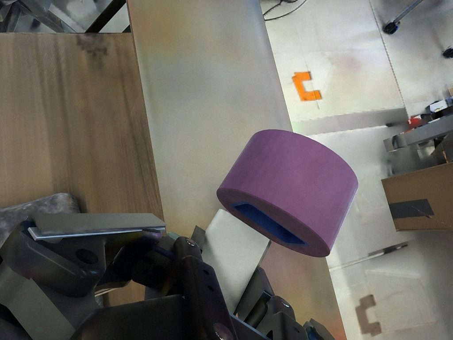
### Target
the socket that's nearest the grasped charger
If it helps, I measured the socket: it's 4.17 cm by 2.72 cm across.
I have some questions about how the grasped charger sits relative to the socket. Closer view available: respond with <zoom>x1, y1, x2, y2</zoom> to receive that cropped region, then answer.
<zoom>170, 140, 370, 340</zoom>
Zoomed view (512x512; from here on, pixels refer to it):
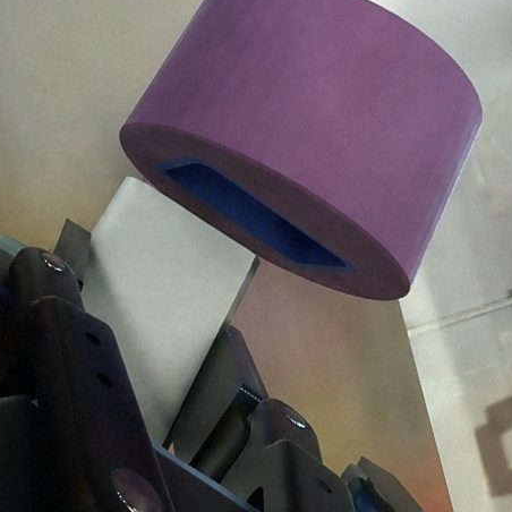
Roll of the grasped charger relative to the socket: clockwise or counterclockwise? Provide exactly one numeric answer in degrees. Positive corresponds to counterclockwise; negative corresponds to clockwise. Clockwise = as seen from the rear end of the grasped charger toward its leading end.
12
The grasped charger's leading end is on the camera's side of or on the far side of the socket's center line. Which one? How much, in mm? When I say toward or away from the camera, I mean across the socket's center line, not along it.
12.8 mm to the far side
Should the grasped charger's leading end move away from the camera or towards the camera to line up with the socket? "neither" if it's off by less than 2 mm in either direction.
Towards
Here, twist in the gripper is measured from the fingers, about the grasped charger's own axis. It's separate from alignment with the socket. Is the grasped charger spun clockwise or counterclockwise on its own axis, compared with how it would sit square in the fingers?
Counterclockwise
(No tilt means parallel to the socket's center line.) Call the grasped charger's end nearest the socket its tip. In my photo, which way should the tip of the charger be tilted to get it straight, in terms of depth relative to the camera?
Toward the camera
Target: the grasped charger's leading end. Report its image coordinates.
(187, 222)
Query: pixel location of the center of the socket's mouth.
(252, 216)
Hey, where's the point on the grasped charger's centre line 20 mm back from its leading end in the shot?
(146, 294)
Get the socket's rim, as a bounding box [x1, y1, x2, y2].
[161, 160, 355, 268]
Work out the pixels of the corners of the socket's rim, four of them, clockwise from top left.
(161, 170), (201, 160), (355, 268), (293, 262)
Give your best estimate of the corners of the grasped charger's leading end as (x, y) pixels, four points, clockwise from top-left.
(128, 171), (267, 257), (239, 268), (117, 191)
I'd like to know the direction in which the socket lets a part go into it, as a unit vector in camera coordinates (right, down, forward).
[0.51, -0.79, 0.33]
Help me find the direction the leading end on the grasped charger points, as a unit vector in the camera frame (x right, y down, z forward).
[0.50, -0.78, 0.38]
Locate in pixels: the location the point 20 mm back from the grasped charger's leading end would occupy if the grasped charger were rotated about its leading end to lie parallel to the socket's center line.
(145, 294)
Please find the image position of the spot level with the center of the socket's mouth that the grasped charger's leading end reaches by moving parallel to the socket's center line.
(199, 200)
